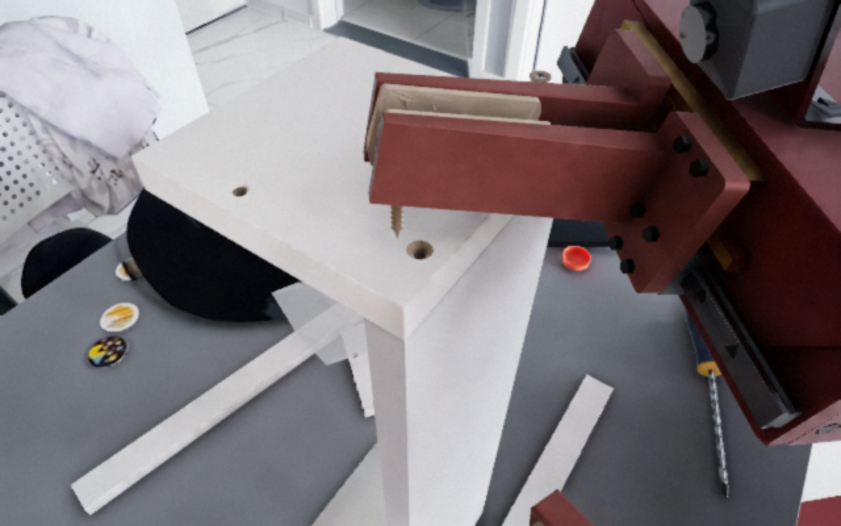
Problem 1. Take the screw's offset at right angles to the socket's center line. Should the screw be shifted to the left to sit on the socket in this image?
No

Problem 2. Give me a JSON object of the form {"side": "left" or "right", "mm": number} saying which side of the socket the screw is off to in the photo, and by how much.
{"side": "left", "mm": 6}
